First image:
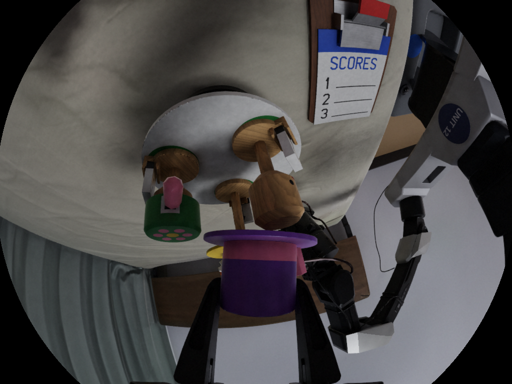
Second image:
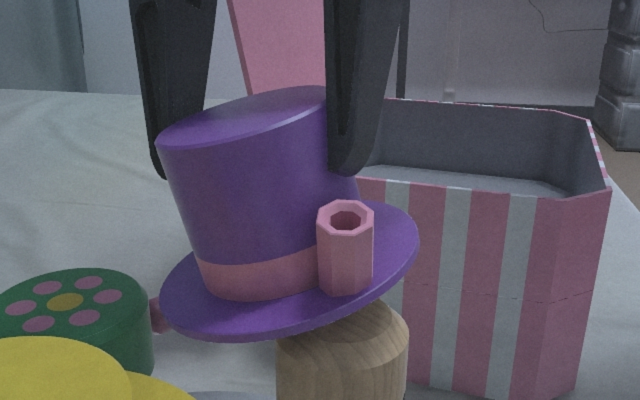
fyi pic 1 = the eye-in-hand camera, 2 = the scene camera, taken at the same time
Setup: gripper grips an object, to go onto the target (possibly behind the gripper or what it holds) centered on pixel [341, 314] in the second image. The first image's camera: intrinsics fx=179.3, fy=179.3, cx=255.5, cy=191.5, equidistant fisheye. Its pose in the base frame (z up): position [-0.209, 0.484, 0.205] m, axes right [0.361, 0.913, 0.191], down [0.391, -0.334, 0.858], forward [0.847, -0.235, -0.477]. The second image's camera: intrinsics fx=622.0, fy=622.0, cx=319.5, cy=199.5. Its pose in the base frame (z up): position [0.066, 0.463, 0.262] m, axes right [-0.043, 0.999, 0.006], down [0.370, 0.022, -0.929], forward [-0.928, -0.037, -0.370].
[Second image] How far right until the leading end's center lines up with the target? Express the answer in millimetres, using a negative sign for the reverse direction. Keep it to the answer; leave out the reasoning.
15

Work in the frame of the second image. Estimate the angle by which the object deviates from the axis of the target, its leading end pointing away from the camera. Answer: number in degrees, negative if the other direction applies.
-1

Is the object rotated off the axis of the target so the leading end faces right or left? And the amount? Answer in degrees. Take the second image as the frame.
Right, 15°

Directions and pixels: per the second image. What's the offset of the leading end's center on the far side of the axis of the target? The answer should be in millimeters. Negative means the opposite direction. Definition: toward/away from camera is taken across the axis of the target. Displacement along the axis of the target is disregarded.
10
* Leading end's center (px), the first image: (260, 240)
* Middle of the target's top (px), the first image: (281, 223)
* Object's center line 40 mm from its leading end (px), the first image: (257, 299)
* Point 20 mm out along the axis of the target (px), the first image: (288, 249)
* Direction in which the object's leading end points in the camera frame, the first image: [0.04, -0.91, 0.40]
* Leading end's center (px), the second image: (289, 264)
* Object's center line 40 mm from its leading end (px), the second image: (250, 134)
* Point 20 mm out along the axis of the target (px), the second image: (343, 250)
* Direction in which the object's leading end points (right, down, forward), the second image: [0.25, 0.90, 0.35]
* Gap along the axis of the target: 10 mm
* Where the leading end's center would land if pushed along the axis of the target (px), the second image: (290, 294)
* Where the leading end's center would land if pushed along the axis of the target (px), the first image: (257, 226)

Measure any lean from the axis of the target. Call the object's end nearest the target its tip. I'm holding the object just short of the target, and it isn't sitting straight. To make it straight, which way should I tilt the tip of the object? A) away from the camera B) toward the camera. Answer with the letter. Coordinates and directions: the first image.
A

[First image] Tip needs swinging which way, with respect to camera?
Away from the camera.
